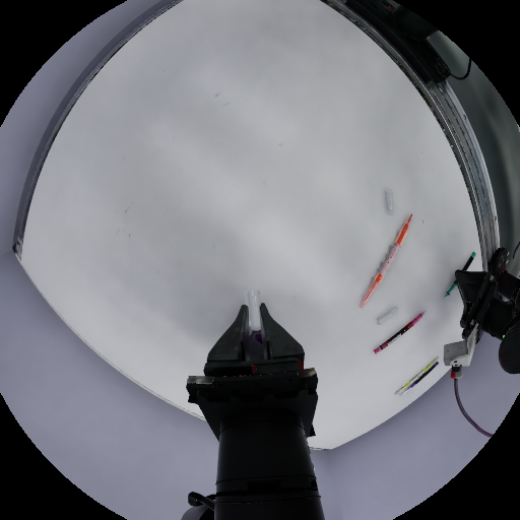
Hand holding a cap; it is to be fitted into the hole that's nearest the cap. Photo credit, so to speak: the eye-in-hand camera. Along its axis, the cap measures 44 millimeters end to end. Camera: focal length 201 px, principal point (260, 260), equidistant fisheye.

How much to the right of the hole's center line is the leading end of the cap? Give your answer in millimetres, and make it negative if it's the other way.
-7
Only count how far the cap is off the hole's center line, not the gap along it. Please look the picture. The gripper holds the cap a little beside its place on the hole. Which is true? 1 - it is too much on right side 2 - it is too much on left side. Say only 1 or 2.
2
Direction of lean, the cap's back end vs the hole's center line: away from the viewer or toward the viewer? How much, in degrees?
15.3° away
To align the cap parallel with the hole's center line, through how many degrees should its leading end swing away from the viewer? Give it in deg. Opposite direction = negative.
+15.3
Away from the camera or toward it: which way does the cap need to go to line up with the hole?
toward
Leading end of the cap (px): (255, 326)
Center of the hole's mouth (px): (262, 338)
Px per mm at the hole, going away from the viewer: 0.8
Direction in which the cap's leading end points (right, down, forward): [0.06, 0.95, 0.31]
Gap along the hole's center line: 19 mm
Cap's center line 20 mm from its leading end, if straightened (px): (254, 314)
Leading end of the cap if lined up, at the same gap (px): (262, 328)
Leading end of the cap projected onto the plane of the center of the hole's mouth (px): (256, 337)
